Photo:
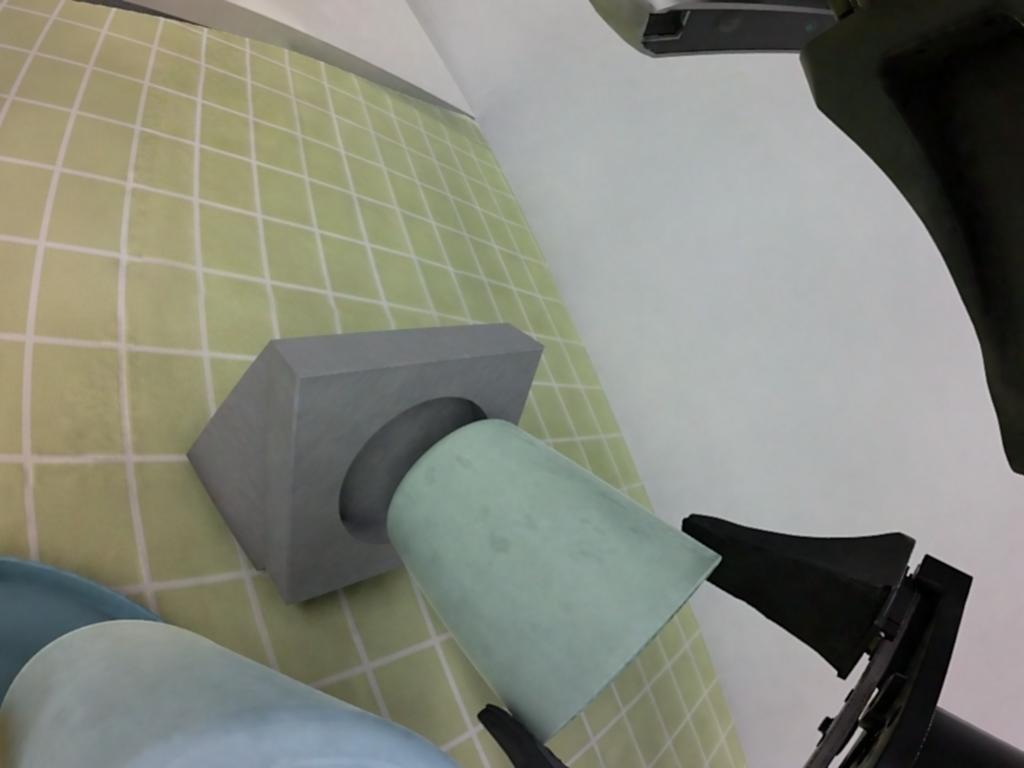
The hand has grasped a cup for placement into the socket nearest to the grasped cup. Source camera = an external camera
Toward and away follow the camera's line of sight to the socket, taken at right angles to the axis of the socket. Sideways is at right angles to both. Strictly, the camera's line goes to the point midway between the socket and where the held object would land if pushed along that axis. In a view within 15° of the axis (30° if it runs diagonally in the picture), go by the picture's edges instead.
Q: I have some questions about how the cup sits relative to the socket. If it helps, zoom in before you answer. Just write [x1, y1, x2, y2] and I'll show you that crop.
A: [160, 318, 610, 768]
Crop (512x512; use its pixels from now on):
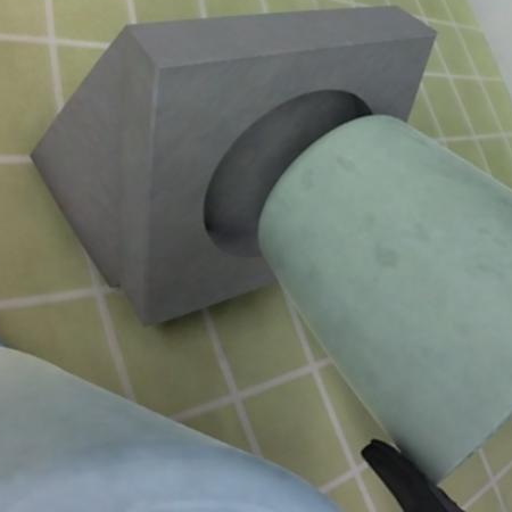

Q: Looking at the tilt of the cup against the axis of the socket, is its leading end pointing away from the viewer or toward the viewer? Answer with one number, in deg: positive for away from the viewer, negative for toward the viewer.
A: -5

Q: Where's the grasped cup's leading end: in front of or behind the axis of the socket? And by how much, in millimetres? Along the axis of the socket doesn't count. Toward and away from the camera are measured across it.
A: 6.0 mm behind

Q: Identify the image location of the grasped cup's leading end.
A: (330, 187)

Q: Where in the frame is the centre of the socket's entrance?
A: (295, 179)

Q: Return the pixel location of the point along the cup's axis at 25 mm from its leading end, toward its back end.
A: (387, 242)

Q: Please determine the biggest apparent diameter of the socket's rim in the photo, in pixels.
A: 207

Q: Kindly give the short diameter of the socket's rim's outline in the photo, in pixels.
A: 124

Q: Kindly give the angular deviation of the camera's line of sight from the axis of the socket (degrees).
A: 54

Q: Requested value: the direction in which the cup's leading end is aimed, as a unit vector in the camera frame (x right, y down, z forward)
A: [-0.68, -0.54, 0.50]

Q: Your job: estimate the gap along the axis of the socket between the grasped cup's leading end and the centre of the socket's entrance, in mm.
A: 6.6

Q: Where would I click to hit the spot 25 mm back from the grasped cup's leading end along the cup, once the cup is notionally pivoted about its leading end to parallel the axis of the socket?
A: (385, 240)

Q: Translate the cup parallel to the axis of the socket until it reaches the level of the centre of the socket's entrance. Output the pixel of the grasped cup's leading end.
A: (318, 174)
